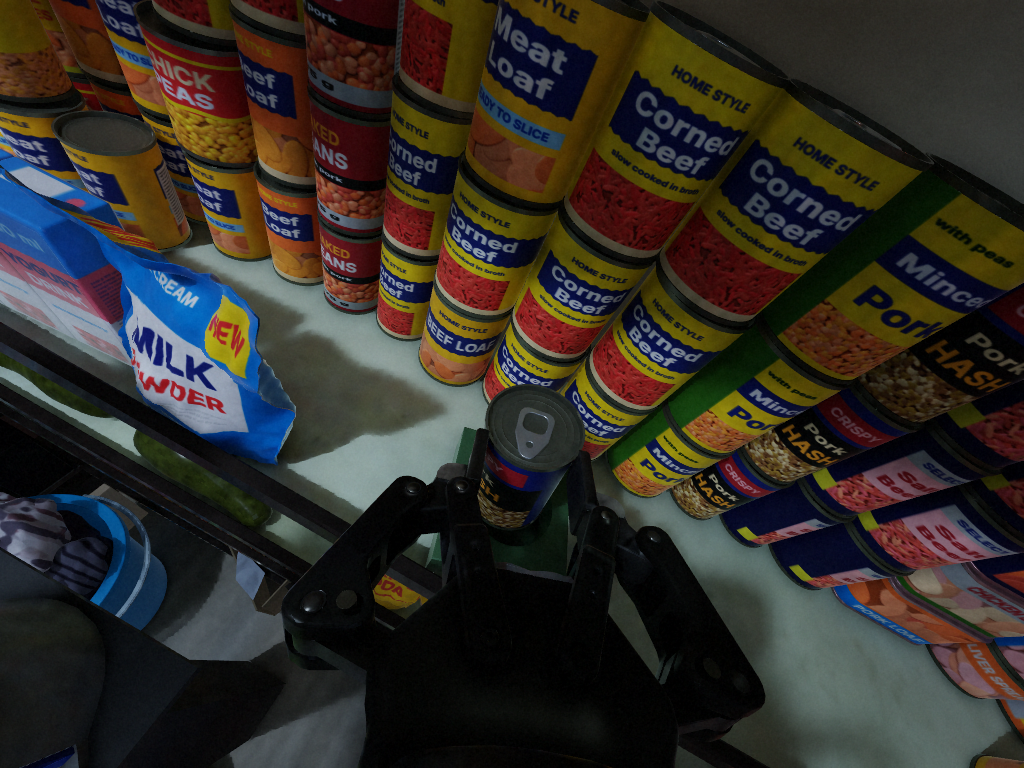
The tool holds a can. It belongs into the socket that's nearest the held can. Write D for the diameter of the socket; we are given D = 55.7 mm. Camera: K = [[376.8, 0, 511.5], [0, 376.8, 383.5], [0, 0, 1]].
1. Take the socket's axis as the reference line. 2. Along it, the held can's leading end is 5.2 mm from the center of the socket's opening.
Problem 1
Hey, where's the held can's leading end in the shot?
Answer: [507, 491]
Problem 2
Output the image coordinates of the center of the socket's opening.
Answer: [514, 503]
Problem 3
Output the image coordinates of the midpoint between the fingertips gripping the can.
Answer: [529, 450]
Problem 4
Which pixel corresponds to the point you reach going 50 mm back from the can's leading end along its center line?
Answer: [523, 454]
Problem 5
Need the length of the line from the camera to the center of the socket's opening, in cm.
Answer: 27.1 cm
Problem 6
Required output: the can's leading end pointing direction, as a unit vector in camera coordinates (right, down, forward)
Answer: [-0.19, 0.64, 0.74]
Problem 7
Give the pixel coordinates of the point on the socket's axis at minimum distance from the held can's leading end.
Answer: [516, 500]
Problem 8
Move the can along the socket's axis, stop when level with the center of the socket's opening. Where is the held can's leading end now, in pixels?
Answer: [505, 493]
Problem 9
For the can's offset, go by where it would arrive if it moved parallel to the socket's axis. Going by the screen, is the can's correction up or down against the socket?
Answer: The correction is down on the screen.
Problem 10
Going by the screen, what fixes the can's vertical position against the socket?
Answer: Bring it lower
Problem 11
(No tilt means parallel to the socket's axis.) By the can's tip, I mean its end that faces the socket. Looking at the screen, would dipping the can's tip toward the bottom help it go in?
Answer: No
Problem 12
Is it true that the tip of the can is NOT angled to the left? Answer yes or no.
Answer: yes
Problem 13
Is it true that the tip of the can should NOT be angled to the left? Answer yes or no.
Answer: no
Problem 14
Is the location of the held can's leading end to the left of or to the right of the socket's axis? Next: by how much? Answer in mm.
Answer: left, 6 mm
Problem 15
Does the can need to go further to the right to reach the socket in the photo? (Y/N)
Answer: Y
